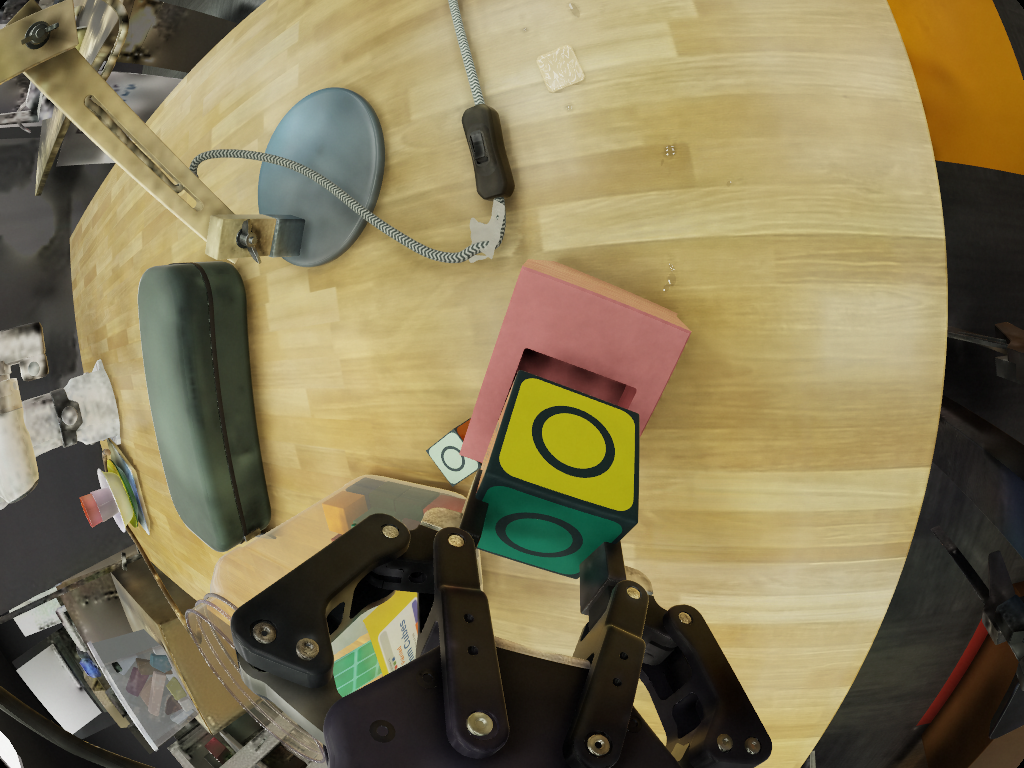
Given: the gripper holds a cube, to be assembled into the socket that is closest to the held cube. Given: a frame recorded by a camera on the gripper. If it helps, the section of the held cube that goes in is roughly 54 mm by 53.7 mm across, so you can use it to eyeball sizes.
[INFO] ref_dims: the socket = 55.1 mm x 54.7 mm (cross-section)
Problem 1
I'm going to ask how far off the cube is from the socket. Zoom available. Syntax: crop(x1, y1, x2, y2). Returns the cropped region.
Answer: crop(390, 270, 730, 610)
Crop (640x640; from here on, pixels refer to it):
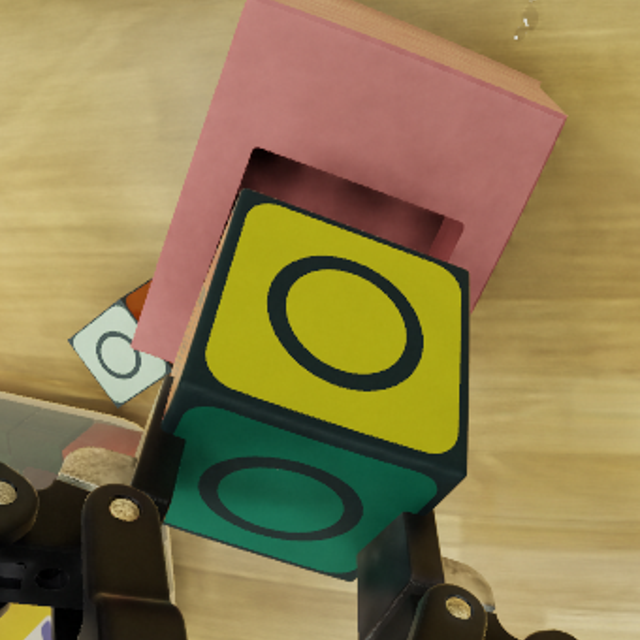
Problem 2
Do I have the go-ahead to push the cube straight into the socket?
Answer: Not yet. Swing the cube's rear end 5° to the right and 17° nearer to the camera, pivoting on its leading end. Shift the cube 0.1 cm to the right. Then push it straight in.
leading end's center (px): (317, 305)
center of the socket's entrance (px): (321, 281)
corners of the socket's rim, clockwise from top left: (253, 145), (467, 224), (379, 399), (185, 332)
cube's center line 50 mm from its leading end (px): (282, 484)
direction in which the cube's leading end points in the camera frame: [0.21, -0.63, 0.75]
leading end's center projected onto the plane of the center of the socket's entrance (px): (319, 280)
